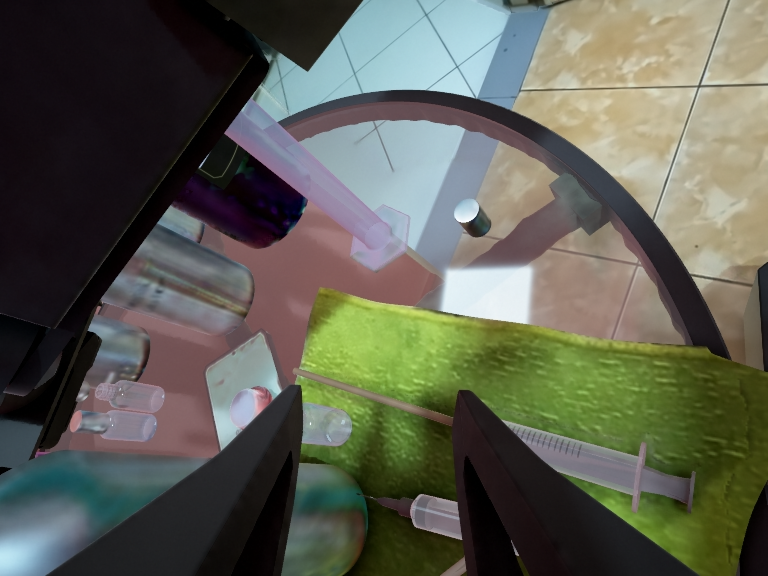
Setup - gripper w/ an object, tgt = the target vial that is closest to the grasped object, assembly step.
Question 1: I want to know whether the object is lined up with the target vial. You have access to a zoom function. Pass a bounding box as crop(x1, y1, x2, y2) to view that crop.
crop(30, 330, 130, 430)
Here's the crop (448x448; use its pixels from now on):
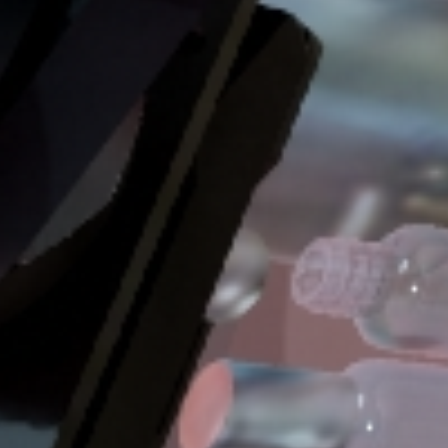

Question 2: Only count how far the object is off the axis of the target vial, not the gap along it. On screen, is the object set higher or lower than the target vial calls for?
lower

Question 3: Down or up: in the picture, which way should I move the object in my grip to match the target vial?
up

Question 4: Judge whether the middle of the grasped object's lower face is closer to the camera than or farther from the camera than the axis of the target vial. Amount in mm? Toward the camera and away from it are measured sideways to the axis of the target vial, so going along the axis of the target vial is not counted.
6.4 mm closer

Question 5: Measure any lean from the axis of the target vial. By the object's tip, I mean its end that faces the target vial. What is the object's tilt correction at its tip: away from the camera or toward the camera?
The tip needs 20° toward the camera.

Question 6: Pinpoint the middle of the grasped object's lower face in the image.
[226, 275]

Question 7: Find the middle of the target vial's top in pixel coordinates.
[311, 271]

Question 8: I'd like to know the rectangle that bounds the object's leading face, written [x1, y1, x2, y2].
[184, 227, 268, 324]

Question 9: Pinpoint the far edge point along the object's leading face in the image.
[187, 269]

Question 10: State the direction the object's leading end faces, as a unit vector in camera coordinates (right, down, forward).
[0.20, 0.33, 0.92]

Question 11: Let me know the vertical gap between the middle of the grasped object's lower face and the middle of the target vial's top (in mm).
16.9

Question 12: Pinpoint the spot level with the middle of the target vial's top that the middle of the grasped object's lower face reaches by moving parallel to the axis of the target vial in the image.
[324, 290]

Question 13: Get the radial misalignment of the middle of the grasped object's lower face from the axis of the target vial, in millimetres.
6.9
